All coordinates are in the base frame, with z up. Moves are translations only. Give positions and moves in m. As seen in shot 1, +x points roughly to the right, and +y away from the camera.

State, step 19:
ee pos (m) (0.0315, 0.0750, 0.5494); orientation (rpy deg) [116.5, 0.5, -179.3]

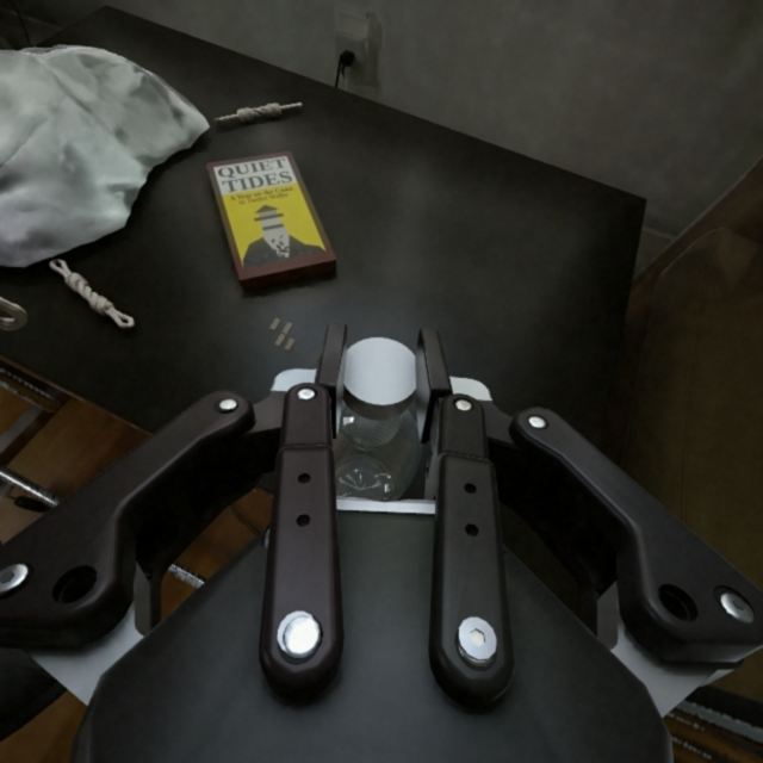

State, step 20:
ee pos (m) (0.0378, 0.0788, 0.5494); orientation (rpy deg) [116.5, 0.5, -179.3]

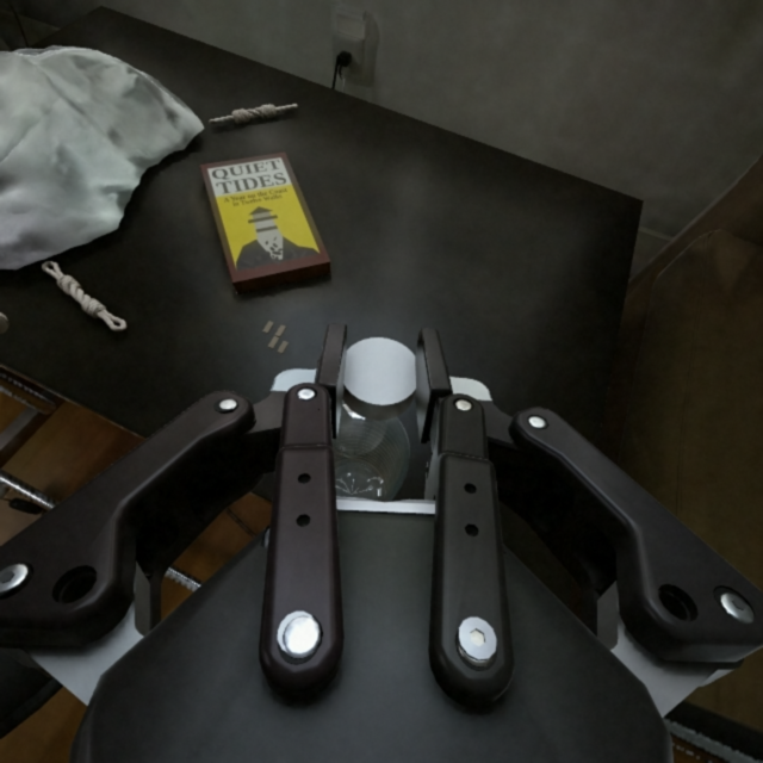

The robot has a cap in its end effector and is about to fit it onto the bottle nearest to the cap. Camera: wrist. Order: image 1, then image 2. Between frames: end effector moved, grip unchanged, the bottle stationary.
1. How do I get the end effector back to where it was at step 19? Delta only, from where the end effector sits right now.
(-0.0063, -0.0038, 0.0000)
